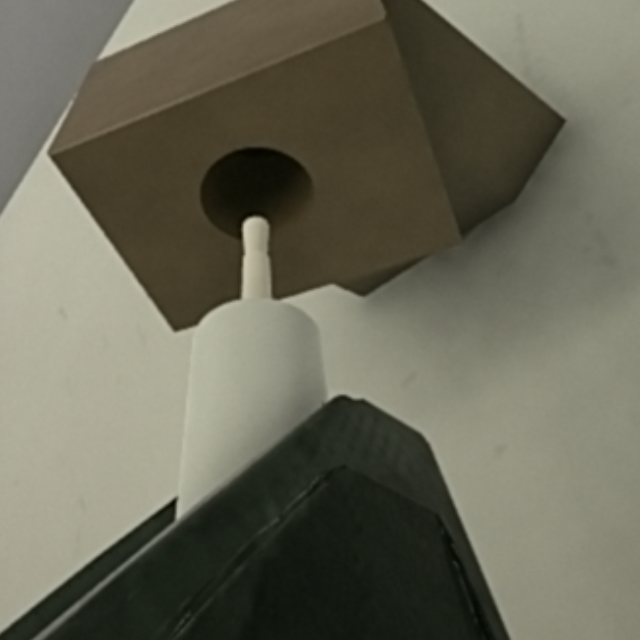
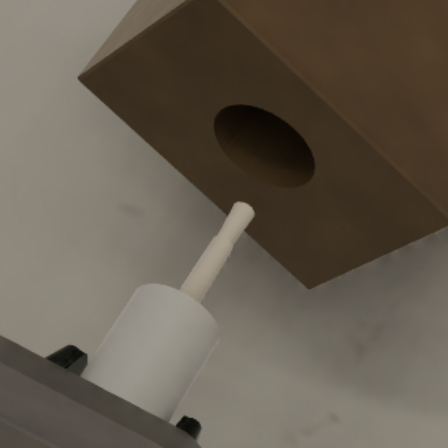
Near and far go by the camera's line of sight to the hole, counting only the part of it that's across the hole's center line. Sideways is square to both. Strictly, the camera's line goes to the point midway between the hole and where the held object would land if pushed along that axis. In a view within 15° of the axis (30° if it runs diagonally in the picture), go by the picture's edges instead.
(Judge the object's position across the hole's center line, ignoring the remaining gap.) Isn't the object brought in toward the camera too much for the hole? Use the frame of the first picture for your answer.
Yes
